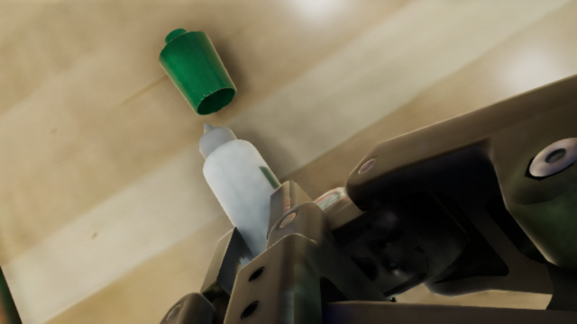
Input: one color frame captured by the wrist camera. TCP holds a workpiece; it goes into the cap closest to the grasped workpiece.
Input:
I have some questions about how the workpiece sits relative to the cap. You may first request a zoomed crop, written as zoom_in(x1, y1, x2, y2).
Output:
zoom_in(100, 10, 330, 240)
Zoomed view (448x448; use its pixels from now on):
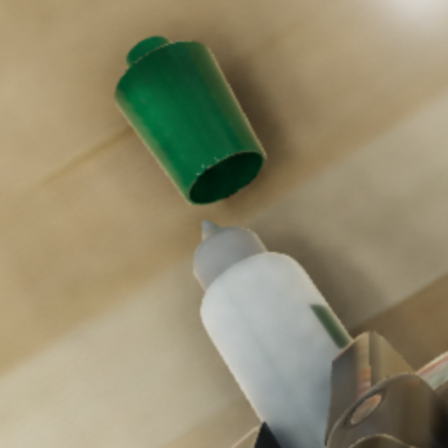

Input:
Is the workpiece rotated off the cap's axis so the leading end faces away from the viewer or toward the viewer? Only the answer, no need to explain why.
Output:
away
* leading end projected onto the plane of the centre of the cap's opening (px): [191, 199]
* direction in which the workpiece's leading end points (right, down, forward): [-0.52, -0.72, 0.47]
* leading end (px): [204, 222]
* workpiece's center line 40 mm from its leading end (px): [327, 411]
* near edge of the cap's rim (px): [217, 162]
